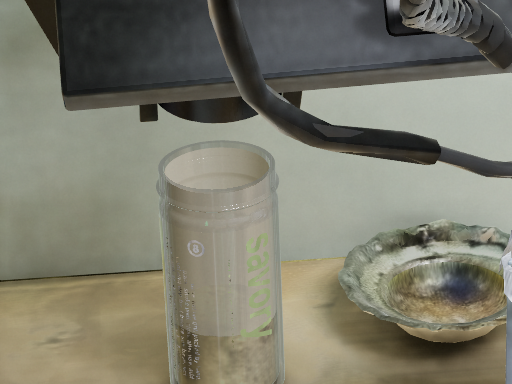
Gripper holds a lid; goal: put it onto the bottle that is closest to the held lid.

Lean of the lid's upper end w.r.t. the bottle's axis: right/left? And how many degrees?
0.3 degrees right

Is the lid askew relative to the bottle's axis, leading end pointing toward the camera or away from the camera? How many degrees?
10.3 degrees away

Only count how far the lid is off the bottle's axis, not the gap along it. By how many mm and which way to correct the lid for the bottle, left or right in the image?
2.2 mm left

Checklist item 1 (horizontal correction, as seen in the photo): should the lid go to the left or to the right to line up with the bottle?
Left

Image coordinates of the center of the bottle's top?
(216, 165)

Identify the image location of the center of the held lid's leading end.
(218, 85)

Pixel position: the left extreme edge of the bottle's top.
(157, 168)

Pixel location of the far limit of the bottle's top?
(215, 140)

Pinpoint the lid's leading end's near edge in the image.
(220, 123)

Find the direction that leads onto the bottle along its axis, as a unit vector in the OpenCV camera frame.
[0.04, 0.89, 0.45]

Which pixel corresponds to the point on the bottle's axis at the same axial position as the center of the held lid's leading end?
(212, 85)

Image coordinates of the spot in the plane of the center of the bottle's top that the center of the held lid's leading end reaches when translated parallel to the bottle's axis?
(222, 165)

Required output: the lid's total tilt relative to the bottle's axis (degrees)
10.3
